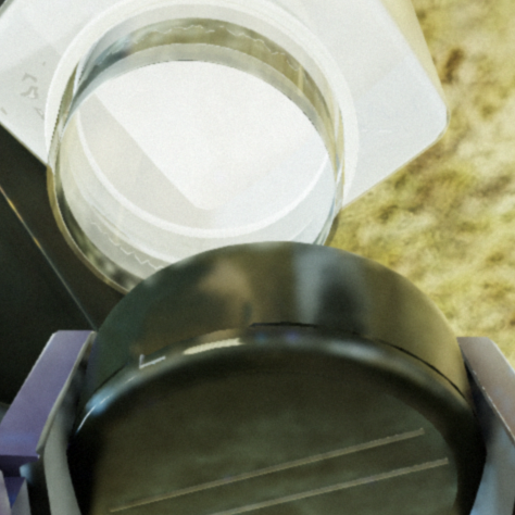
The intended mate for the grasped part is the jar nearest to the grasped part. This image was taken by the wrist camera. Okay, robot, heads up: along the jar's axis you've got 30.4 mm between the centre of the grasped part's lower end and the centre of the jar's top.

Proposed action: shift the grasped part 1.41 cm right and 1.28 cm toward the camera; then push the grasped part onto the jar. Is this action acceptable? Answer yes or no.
No. That move goes the wrong way. Move the grasped part 1.41 cm left and 1.28 cm toward the camera. Then slide it straight on.
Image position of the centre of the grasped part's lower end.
(274, 393)
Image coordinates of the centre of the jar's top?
(195, 201)
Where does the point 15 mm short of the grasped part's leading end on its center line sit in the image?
(275, 472)
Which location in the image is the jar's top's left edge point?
(45, 190)
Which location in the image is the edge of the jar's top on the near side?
(198, 49)
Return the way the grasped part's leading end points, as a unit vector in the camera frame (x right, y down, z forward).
[0.01, -0.71, 0.70]
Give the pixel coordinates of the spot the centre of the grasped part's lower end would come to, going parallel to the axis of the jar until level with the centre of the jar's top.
(274, 270)
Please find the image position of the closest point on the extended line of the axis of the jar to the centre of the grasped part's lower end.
(179, 321)
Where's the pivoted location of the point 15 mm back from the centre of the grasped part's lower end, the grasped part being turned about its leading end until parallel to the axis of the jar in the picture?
(274, 472)
